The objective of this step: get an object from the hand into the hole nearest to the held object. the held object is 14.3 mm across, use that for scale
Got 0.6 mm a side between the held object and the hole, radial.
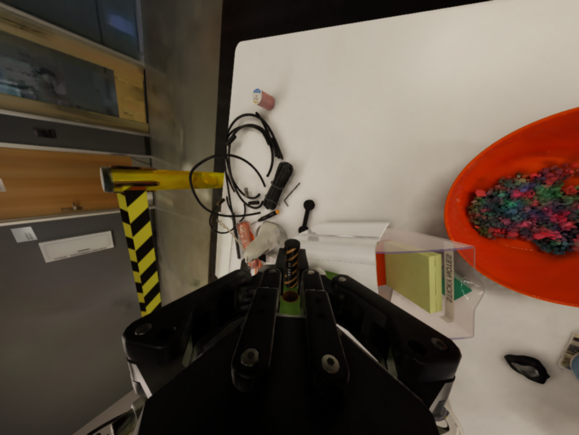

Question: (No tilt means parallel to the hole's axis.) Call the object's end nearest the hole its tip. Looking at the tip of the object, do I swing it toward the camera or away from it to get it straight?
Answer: Toward
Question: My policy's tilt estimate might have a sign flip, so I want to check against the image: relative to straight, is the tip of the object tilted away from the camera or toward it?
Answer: The tip is tilted away from the camera.
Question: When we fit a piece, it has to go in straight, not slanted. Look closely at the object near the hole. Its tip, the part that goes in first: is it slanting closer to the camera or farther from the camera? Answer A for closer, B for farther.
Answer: B
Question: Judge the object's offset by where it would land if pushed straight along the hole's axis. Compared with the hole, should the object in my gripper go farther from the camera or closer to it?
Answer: It should go closer to the camera.
